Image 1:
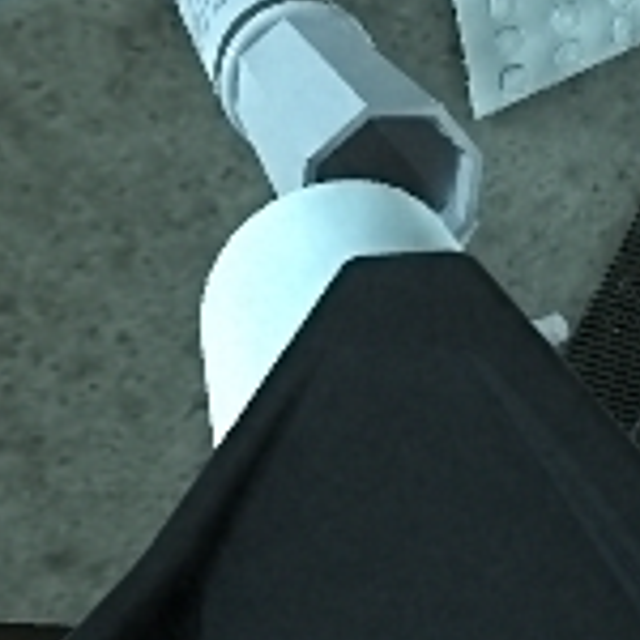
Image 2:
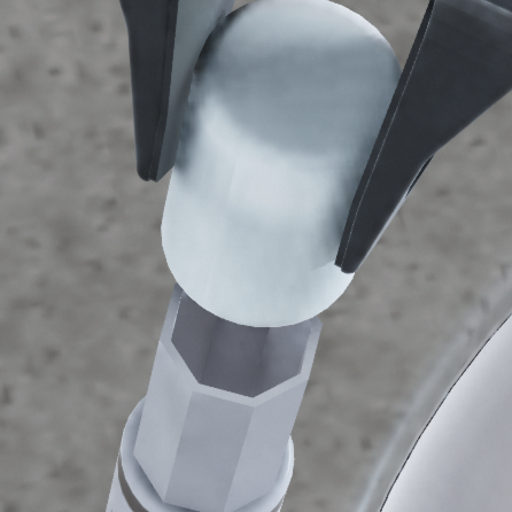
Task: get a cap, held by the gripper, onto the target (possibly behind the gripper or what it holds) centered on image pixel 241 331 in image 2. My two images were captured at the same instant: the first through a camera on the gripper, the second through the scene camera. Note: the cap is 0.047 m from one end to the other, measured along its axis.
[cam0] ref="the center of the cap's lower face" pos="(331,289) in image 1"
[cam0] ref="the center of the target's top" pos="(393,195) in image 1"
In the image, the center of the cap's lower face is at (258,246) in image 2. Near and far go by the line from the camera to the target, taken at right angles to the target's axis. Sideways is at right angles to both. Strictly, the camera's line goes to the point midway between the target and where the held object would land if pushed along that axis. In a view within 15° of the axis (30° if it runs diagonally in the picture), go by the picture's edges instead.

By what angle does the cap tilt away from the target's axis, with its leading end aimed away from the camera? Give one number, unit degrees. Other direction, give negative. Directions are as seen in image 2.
-4

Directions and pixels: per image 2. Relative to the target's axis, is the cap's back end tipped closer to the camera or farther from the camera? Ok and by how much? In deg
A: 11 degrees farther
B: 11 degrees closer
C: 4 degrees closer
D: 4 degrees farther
D

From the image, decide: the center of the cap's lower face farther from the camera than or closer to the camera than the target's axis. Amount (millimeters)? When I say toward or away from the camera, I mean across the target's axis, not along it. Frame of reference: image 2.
farther, 12.4 mm

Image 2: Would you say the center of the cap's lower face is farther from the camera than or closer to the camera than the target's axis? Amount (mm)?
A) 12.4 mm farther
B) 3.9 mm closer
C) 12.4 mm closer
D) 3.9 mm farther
A
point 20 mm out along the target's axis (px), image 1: (464,284)
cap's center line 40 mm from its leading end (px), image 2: (296,102)
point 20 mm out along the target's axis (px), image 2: (257,273)
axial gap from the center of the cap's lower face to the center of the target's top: 4.4 mm
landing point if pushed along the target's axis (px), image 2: (255,259)
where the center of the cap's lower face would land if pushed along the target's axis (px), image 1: (321,269)
